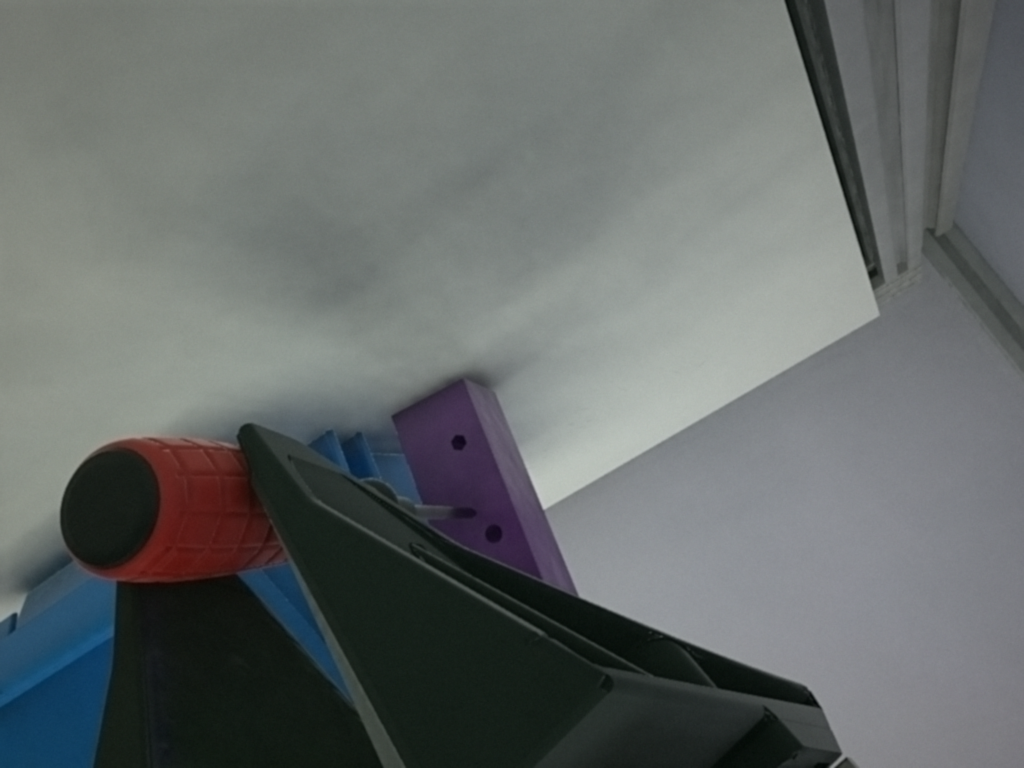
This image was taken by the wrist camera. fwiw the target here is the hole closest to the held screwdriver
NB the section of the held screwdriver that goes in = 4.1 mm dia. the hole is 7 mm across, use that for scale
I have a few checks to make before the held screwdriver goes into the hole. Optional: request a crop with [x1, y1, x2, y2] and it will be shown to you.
[440, 460, 550, 570]
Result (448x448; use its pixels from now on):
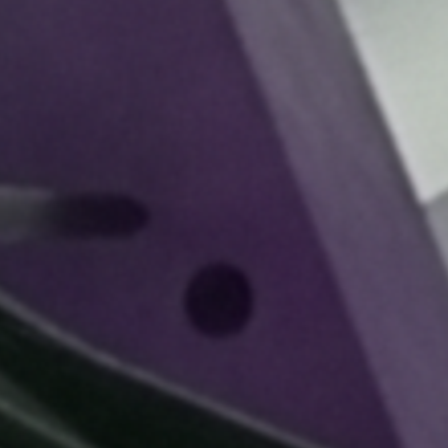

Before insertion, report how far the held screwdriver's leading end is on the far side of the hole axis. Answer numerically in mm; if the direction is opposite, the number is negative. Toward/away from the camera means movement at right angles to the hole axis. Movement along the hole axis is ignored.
6

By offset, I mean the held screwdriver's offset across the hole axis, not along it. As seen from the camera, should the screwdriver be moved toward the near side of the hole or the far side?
near

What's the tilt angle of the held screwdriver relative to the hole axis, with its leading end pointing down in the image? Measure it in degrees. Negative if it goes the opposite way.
1

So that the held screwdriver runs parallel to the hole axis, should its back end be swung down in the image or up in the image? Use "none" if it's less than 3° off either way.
none

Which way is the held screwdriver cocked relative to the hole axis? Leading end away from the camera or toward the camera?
Away

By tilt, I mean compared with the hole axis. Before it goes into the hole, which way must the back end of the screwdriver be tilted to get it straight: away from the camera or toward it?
The back end must be tilted 4° away from the camera.

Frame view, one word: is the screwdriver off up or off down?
up

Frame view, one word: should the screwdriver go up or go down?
down
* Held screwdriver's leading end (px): (142, 216)
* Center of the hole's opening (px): (218, 300)
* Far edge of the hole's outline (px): (183, 303)
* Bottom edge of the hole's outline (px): (221, 340)
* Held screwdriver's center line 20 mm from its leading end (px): (68, 215)
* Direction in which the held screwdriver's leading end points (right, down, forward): [0.26, 0.19, 0.95]
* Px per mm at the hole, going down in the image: 11.1
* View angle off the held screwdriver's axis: 18°
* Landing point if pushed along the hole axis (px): (151, 216)
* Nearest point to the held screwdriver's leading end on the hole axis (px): (209, 301)
